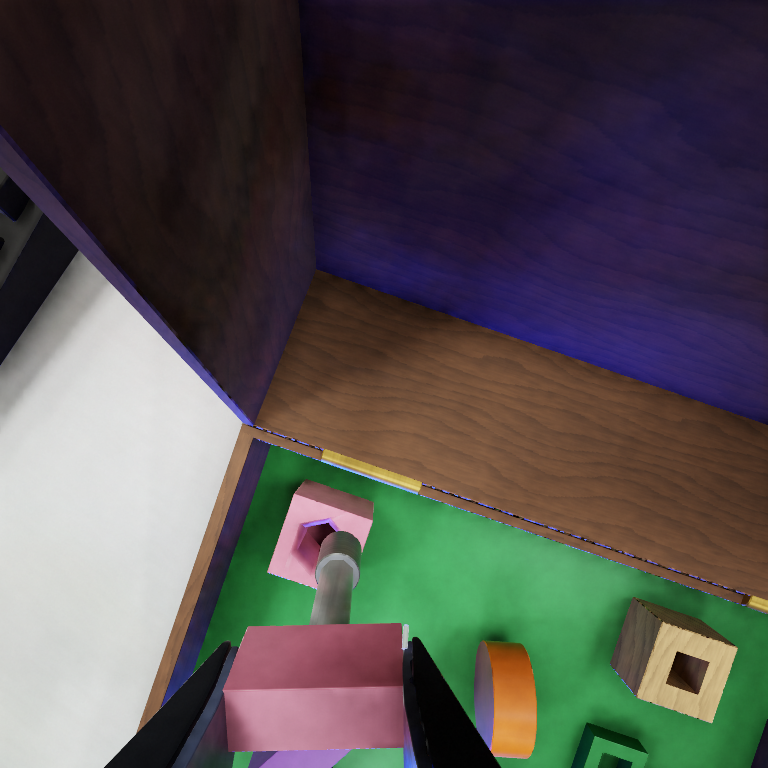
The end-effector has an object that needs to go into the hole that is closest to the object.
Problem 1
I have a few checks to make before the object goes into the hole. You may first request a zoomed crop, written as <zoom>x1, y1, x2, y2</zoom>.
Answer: <zoom>260, 450, 440, 630</zoom>
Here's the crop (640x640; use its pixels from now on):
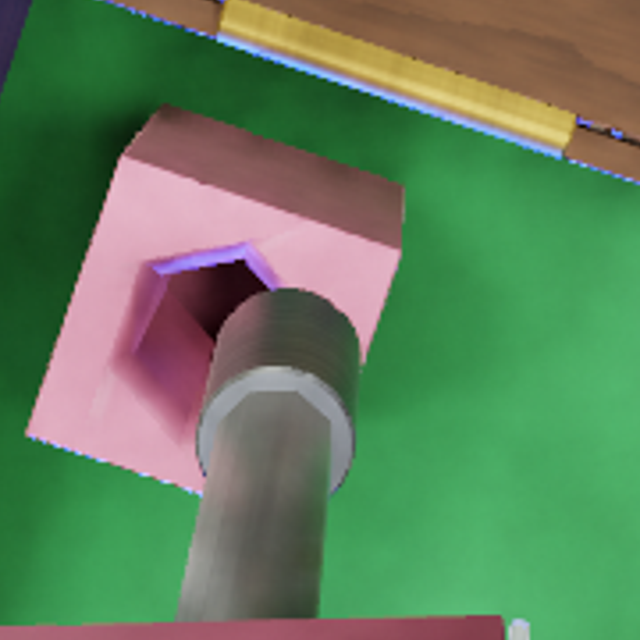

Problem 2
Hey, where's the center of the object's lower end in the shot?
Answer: (288, 355)

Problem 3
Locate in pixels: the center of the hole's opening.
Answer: (213, 343)

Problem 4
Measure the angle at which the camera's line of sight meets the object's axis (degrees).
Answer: 26

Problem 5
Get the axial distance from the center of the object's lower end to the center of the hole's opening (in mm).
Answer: 18

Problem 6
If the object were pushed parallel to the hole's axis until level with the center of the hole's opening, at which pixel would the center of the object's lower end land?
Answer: (303, 290)

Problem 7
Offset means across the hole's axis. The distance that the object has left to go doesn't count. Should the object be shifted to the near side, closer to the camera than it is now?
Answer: No

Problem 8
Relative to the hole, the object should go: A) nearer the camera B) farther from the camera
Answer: B

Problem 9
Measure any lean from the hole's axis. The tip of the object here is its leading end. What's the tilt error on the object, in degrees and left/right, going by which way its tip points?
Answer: 2° left

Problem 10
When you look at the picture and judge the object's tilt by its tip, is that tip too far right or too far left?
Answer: The tip is too far left.

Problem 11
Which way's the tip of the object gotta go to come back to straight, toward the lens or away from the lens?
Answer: Away
